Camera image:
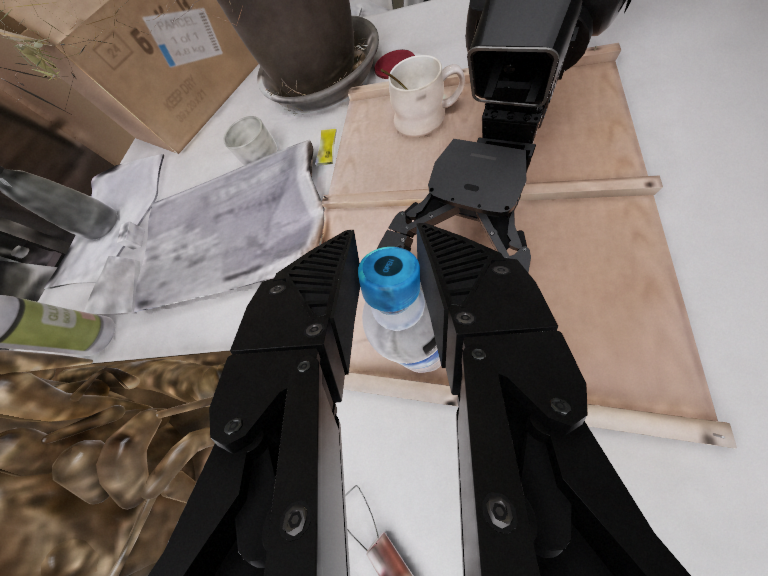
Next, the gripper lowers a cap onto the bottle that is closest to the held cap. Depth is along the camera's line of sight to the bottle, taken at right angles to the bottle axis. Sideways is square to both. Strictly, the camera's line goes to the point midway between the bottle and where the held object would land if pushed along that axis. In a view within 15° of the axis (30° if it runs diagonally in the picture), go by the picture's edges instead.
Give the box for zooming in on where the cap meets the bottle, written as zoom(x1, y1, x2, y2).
zoom(350, 250, 450, 350)
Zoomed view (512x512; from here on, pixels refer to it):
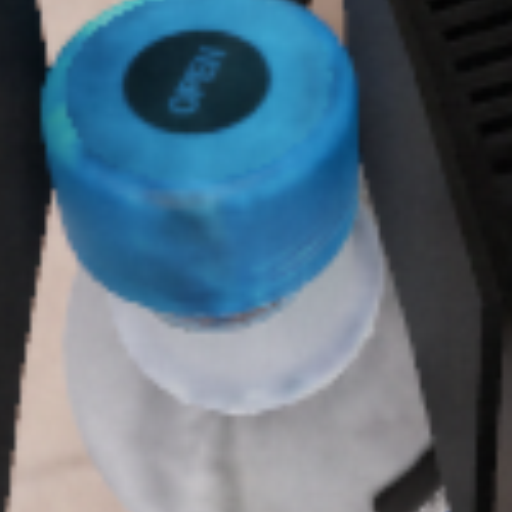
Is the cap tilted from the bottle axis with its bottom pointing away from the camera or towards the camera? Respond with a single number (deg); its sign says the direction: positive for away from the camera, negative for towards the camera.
-15
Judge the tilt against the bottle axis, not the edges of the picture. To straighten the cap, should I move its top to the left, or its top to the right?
Top to the left
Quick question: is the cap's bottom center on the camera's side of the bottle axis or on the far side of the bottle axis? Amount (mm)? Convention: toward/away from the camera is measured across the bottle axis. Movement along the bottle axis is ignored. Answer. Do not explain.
0.4 mm to the far side
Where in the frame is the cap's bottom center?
[208, 197]
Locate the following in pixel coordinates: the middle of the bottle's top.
[218, 231]
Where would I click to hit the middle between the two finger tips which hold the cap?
[191, 10]
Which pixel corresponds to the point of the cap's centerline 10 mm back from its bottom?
[201, 131]
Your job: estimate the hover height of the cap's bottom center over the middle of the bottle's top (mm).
8.4
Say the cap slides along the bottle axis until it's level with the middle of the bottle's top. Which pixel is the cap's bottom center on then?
[223, 224]
